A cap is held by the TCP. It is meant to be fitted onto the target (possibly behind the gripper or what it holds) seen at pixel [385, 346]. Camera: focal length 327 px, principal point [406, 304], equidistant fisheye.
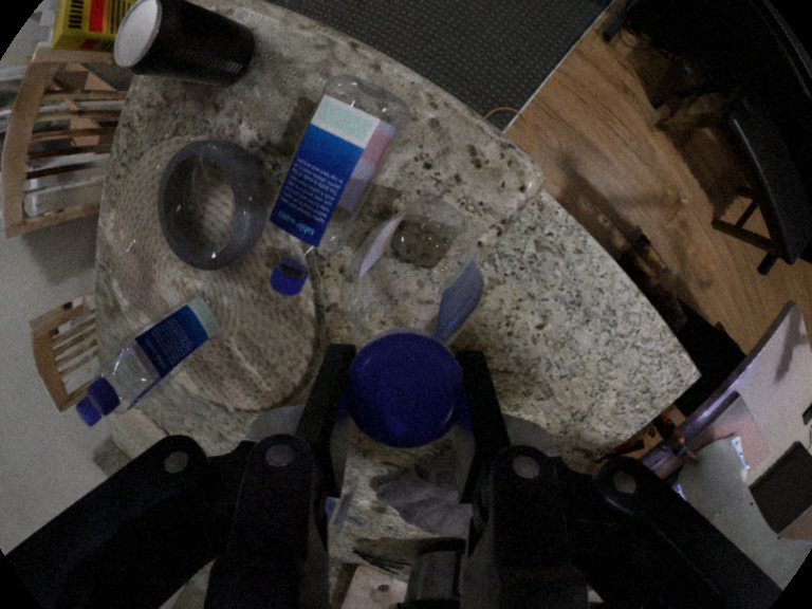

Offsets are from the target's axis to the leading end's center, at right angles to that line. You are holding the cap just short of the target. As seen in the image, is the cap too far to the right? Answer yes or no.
Yes

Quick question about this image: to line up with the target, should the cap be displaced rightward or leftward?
It should be displaced leftward.

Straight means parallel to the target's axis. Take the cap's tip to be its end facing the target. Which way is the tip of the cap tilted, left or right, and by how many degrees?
Left, 2 degrees

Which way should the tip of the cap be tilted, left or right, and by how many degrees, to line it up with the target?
Right, 2 degrees

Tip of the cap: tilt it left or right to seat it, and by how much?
Right by 2°

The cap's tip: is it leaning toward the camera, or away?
away
